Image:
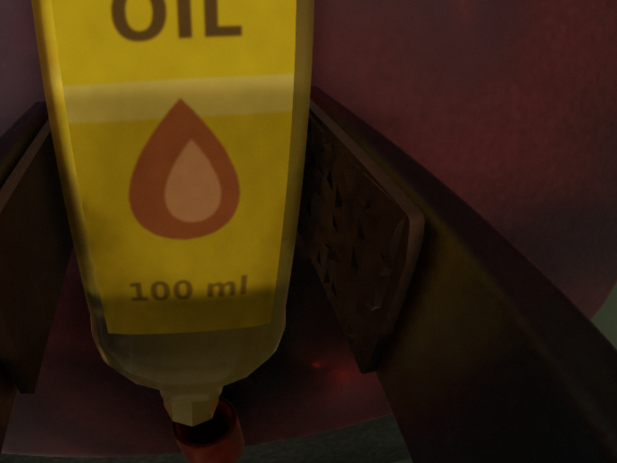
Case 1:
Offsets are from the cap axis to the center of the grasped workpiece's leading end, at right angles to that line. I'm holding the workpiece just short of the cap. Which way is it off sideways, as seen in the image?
Left.
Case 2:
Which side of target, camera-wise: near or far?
Far.
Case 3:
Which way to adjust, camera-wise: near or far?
Near.
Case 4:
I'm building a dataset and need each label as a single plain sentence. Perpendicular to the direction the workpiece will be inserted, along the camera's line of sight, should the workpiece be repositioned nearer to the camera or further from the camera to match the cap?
It should be repositioned nearer to the camera.
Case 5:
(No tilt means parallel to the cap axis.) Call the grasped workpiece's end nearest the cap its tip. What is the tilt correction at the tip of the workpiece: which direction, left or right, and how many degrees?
Right, 10°
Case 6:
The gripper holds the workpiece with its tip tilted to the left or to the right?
The tip is tilted to the left.
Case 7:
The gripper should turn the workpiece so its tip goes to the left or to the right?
So the tip goes to the right.
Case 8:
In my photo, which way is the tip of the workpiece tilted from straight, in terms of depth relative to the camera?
Away from the camera
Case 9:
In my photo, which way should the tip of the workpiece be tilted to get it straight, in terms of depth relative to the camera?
Toward the camera
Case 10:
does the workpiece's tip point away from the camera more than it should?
yes
